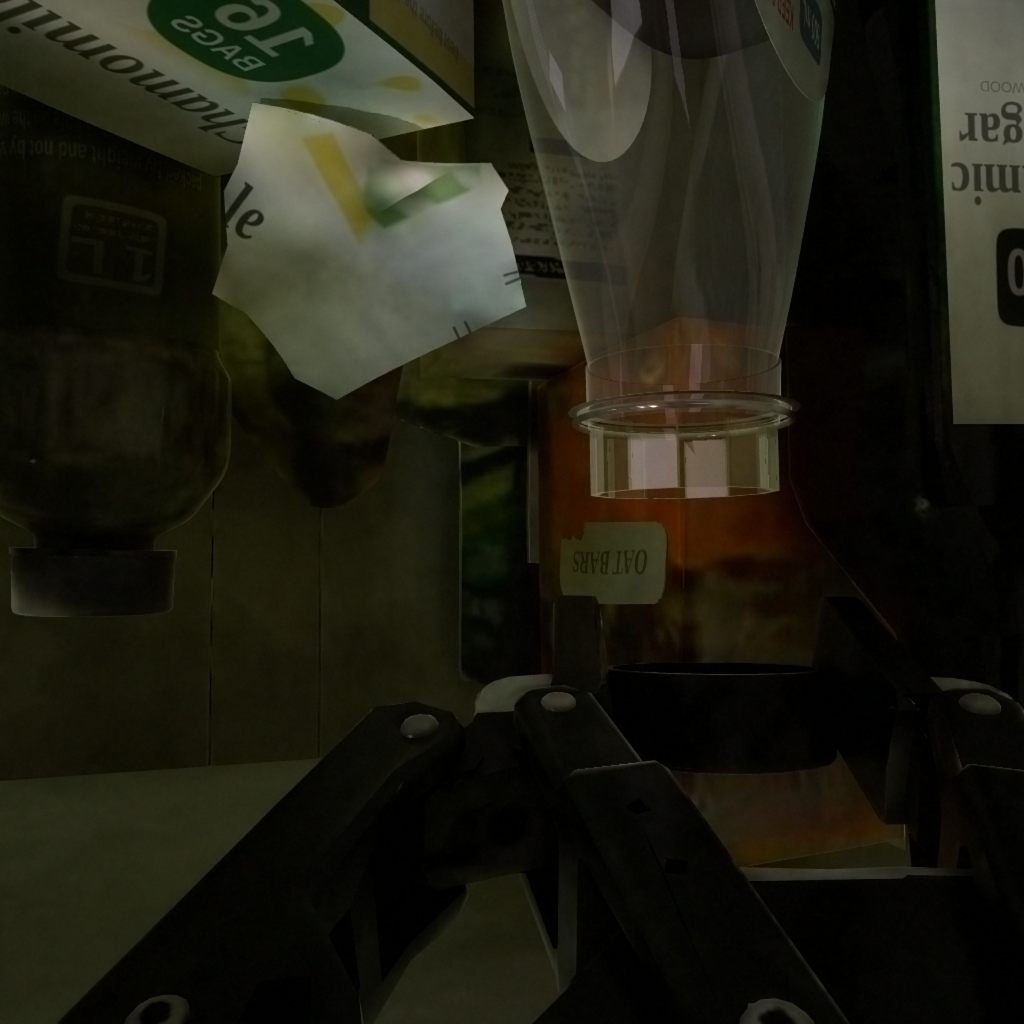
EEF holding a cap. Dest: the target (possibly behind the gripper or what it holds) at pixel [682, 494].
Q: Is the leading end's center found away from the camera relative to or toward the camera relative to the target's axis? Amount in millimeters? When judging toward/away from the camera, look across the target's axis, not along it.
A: Can't tell exactly from this view: somewhere between 11.0 mm toward and 1.0 mm away. A closer look or another angle would help.

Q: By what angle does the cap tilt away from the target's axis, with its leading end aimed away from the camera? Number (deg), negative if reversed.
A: 3

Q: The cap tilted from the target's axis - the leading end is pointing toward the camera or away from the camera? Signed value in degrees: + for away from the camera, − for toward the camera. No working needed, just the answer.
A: 3

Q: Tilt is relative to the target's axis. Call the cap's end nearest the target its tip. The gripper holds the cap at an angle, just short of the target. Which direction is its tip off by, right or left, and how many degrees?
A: Left, 2 degrees

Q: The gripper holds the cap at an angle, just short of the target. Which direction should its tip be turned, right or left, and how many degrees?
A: Right, 2 degrees

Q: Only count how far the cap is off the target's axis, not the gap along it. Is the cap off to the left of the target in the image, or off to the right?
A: It's off to the right.

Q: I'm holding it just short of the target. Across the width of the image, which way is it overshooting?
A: To the right.
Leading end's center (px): (712, 666)
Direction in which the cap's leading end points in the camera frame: [-0.02, -0.99, 0.11]
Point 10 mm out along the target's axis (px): (683, 549)

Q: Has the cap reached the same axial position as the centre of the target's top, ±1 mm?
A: No
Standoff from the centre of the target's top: 30.2 mm
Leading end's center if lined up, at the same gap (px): (684, 662)
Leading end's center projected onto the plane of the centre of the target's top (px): (710, 492)
